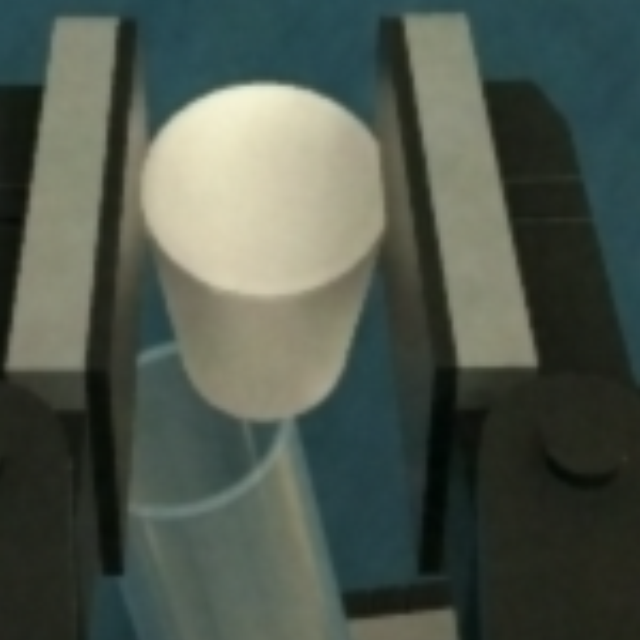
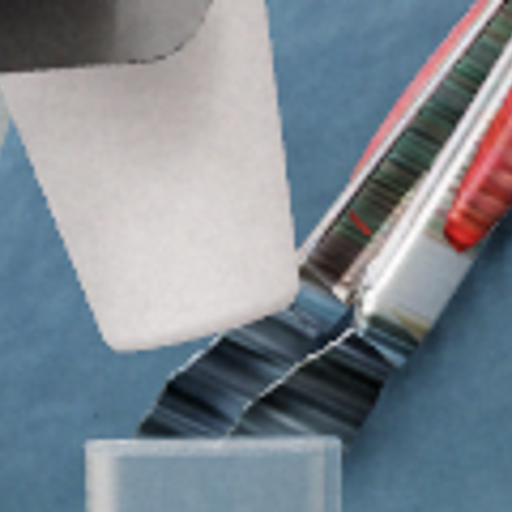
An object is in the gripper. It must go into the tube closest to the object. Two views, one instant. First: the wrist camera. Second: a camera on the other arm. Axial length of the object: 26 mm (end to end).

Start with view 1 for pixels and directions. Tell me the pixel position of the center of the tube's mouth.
(181, 419)
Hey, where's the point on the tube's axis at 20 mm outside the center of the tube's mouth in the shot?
(136, 265)
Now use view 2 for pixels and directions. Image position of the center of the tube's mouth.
(213, 438)
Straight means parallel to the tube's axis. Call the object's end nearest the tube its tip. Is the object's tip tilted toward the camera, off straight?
No.
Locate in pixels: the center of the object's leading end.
(204, 323)
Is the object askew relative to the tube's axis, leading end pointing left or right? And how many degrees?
right, 14.3°
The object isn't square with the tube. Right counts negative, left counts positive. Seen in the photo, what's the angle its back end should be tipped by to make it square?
-14.3°
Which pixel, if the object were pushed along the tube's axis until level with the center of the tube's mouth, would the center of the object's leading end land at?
(206, 439)
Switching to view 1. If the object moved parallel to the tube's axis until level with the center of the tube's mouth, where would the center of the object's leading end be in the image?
(279, 410)
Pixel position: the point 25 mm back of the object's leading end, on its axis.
(265, 190)
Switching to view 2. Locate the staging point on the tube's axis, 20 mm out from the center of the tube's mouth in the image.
(209, 178)
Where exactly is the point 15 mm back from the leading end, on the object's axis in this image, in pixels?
(149, 113)
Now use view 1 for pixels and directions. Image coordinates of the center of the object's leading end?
(263, 346)
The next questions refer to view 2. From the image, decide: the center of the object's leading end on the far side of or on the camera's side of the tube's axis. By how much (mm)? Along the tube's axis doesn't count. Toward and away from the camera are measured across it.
camera's side, 9.4 mm
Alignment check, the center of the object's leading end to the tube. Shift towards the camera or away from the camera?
away
